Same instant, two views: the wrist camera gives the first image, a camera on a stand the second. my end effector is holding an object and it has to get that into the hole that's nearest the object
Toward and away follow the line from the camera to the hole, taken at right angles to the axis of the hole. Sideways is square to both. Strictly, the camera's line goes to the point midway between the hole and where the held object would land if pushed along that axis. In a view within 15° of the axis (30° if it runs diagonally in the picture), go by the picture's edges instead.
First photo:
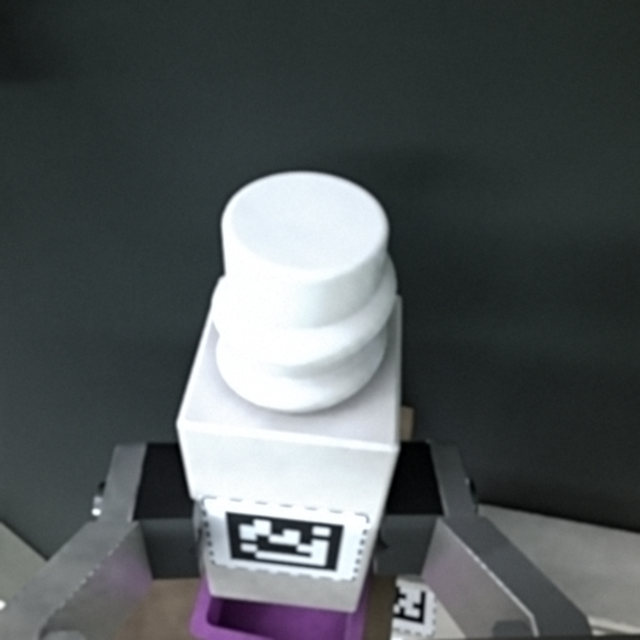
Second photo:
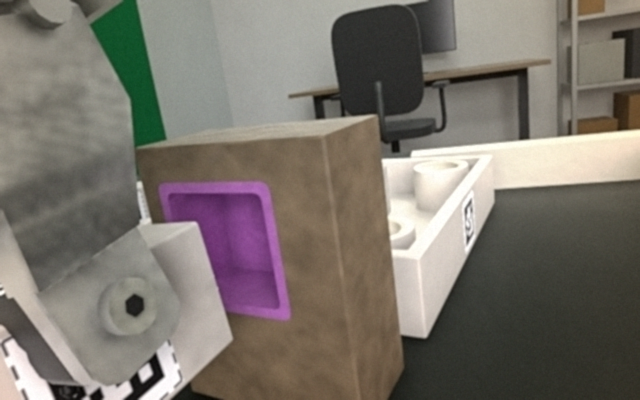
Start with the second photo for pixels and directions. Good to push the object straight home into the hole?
No. Turn the object 4.5° clockwise, as seen from its rear end. Then slide it straight in.
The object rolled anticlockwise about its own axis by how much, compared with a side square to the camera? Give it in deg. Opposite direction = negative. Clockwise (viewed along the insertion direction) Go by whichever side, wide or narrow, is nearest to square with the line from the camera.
-23.4
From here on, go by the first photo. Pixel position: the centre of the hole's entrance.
(289, 567)
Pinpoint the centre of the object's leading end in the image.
(291, 534)
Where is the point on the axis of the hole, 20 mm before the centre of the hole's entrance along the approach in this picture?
(291, 534)
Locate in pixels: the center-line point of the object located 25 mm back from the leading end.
(294, 477)
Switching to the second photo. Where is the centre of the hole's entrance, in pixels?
(222, 250)
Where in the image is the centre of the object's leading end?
(171, 281)
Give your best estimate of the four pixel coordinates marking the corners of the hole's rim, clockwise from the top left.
(166, 192), (260, 192), (281, 310), (190, 297)
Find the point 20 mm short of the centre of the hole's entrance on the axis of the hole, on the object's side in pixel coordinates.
(168, 281)
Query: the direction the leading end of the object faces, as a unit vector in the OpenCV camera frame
[0.45, -0.32, 0.83]
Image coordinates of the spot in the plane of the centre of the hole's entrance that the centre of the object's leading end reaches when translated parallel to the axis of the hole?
(222, 250)
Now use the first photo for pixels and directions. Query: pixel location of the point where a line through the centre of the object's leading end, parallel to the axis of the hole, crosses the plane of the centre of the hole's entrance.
(289, 566)
